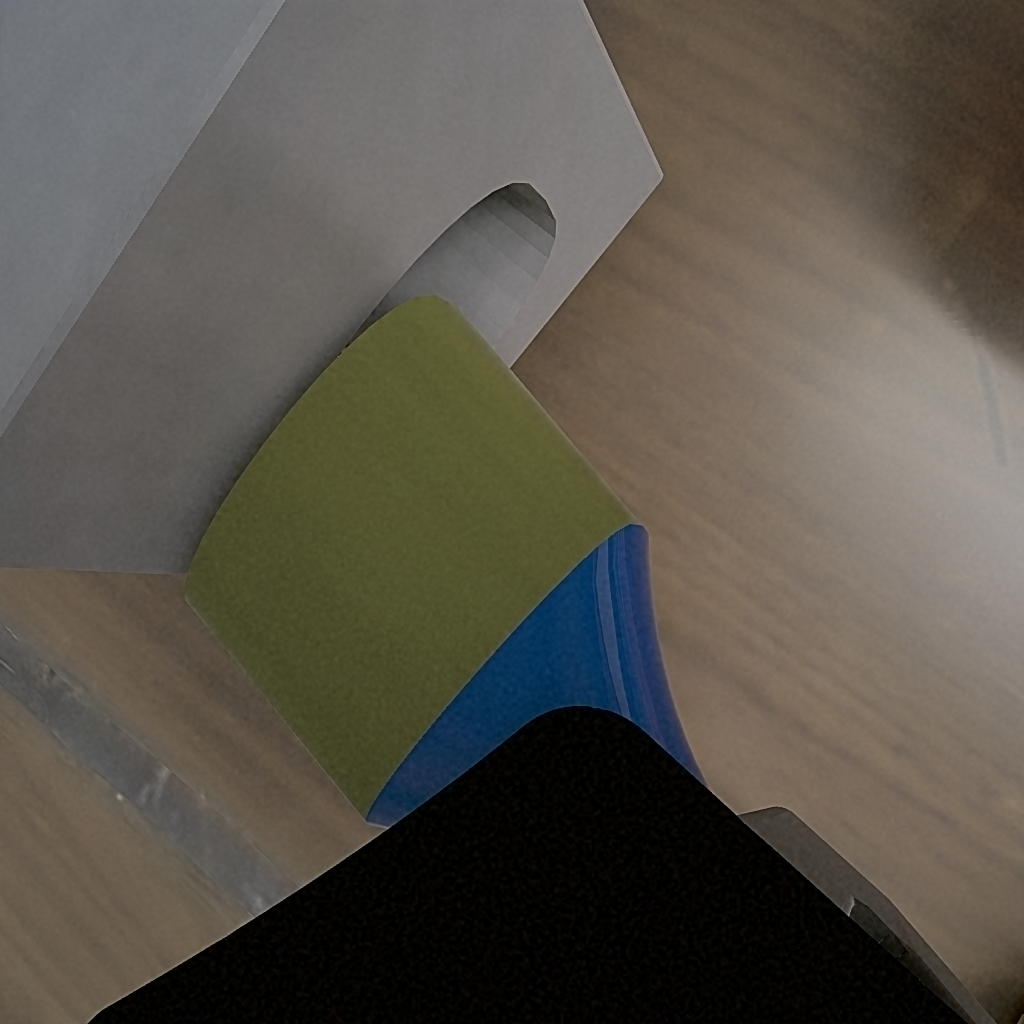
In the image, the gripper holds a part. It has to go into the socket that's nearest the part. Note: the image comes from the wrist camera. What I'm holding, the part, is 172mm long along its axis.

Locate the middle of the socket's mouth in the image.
[418, 359]
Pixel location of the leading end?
[333, 467]
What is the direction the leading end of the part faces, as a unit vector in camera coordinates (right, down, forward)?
[-0.65, -0.63, 0.42]
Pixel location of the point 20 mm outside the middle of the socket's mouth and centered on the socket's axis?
[510, 447]
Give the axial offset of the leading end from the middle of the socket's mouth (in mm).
4.8 mm
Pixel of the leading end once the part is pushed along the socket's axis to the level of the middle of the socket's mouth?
[314, 445]
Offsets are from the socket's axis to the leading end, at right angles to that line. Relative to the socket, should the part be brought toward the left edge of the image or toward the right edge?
It should be brought toward the right edge.
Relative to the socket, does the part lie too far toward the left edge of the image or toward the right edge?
It lies too far toward the left edge.
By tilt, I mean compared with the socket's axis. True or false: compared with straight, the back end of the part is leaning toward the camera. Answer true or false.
true
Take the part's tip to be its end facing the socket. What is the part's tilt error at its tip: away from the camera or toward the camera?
The tip is off by 3° away from the camera.
